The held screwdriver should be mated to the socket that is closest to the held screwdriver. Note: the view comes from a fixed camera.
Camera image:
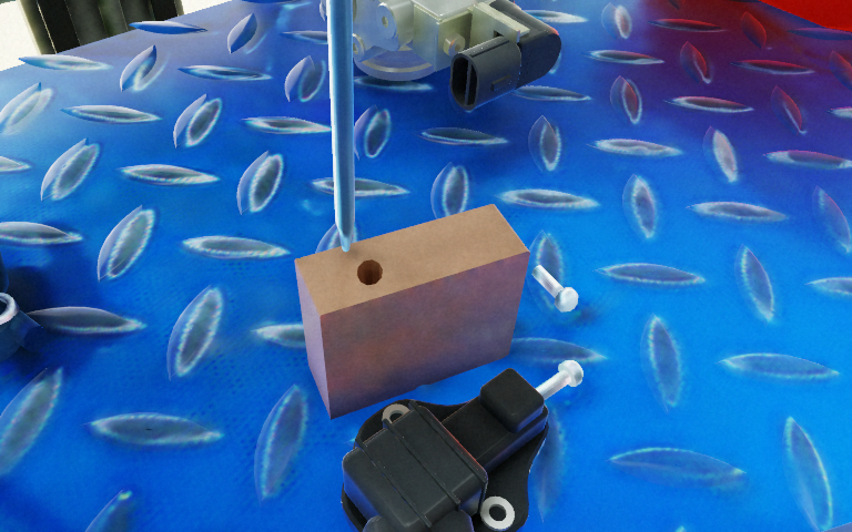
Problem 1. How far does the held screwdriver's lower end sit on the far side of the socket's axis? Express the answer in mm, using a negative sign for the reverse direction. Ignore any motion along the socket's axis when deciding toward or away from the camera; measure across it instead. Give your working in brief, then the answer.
Leading end at [346, 248], socket at [369, 272]
Gap along the axis ≈ 0.1 mm
Pushed straight in, it lands at [346, 248]
Its miss has a component of 24.5 px further from the camera
Scale that way ≈ 3.31 px/mm
Offset = 24.5 / 3.31 = 7.4 mm
Answer: 7.4

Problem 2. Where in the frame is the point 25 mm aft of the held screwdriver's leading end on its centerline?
[340, 158]

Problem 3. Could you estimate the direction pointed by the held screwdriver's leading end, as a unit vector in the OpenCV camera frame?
[-0.04, 0.69, 0.73]
